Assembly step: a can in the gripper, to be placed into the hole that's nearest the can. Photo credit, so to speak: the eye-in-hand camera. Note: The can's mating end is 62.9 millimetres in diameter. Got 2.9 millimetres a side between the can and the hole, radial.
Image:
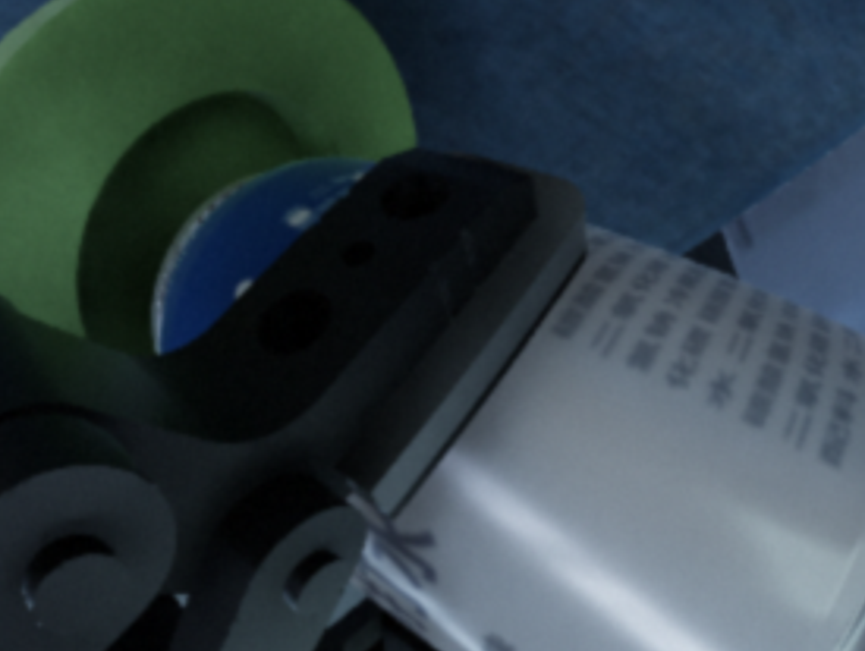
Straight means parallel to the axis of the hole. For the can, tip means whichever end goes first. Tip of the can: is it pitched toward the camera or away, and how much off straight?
Away, 1.7°
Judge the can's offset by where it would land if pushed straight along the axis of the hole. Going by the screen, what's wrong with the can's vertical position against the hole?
It's low
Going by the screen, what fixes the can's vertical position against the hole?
Bring it higher
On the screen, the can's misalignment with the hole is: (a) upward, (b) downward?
(b) downward
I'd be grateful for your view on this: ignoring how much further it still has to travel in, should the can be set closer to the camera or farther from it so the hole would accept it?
closer
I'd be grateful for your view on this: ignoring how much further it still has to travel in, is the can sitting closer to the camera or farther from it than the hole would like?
farther
